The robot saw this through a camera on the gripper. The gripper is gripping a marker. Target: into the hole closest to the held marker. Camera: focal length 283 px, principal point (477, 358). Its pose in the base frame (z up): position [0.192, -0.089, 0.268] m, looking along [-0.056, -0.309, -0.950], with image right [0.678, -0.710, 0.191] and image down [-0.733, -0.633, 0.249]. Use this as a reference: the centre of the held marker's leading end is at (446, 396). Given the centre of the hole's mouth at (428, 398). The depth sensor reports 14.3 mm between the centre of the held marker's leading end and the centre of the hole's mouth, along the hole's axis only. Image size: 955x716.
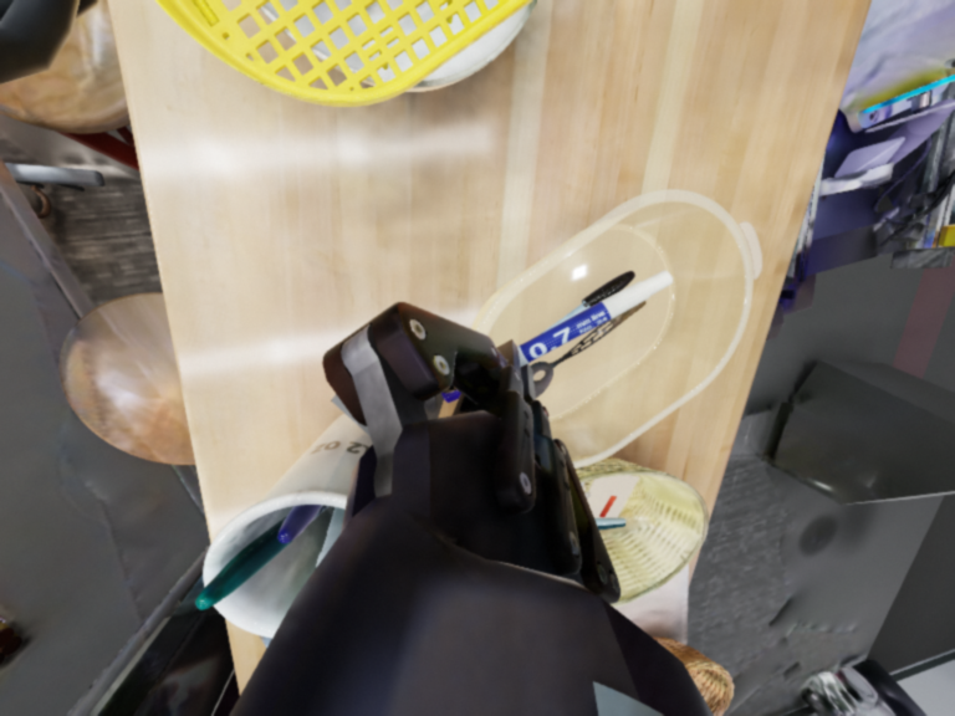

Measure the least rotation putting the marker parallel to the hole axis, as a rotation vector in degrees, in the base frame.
[-1, -4, 0]
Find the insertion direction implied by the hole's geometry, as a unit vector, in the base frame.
[-0.90, 0.20, -0.39]
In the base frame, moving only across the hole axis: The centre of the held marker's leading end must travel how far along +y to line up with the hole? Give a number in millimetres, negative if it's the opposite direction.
+2
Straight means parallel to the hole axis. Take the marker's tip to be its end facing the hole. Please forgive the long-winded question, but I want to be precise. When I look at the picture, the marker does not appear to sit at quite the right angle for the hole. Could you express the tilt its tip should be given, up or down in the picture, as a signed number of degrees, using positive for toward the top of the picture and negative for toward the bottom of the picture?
+2°
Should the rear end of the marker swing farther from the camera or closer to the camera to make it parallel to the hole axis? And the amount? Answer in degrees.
4° closer
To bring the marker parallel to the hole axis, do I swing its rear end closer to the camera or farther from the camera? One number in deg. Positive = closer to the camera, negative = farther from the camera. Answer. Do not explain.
+4
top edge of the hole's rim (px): (422, 387)
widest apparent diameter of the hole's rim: 24 px
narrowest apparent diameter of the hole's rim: 14 px
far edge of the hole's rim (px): (433, 395)
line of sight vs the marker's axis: 64°
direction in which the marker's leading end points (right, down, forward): [-0.83, 0.47, 0.29]
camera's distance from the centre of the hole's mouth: 19.1 cm
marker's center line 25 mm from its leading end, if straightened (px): (479, 380)
